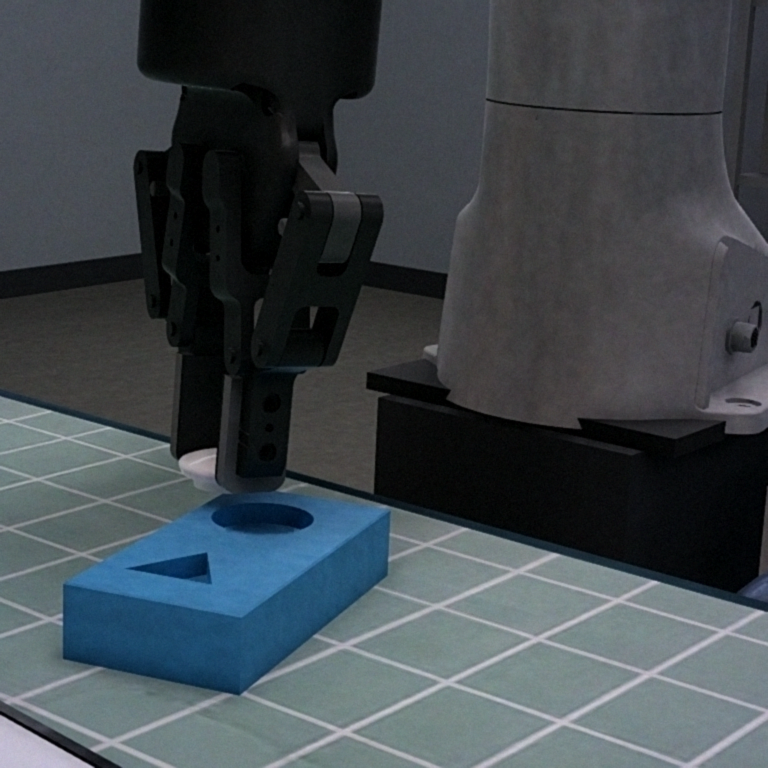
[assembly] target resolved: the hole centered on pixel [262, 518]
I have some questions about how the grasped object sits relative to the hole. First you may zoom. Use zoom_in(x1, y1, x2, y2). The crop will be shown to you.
zoom_in(20, 340, 370, 690)
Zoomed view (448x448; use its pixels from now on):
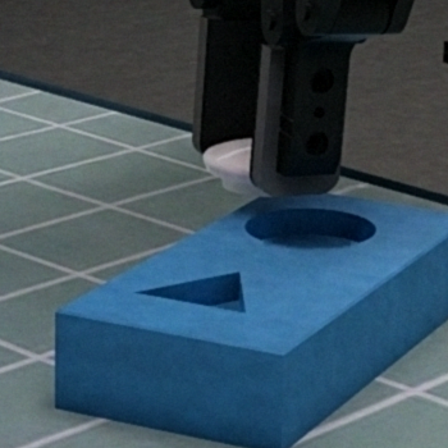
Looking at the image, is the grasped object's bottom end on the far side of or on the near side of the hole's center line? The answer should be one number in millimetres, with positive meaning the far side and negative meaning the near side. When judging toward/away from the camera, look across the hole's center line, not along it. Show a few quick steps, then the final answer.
Lower end at (259, 186), hole at (310, 227)
Gap along the axis ≈ 5.4 mm
Pushed straight in, it lands at (259, 206)
Its miss has a component of 20.3 px to the far side
Scale that way ≈ 1.18 px/mm
Offset = 20.3 / 1.18 = 17.2 mm
So: +17.2
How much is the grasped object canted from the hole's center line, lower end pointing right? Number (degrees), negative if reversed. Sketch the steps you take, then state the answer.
Lower end at (259, 186)
10 mm back along its center line: (262, 148)
If it were straight, that would be at (260, 149)
The difference has a component of 1.6 px right
At about 3.92 px/mm, that's 1.6 / 3.92 = 0.4 mm
Its upper end leans asin(0.4 / 10) = 2° that way, so its lower end points left
So: -2
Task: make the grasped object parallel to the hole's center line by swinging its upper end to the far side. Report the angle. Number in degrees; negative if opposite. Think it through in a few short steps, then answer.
Lower end at (259, 186)
10 mm back along its center line: (262, 148)
If it were straight, that would be at (260, 149)
The difference has a component of 0.3 px to the far side
At about 1.05 px/mm, that's 0.3 / 1.05 = 0.3 mm
Its upper end leans asin(0.3 / 10) = 2° that way, so its lower end points to the near side
So: -2
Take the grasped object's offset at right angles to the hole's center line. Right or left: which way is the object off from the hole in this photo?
It's off to the left.
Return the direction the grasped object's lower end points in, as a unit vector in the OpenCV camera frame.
[-0.08, 0.98, 0.20]
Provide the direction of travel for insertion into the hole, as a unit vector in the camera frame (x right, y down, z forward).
[-0.04, 0.97, 0.23]
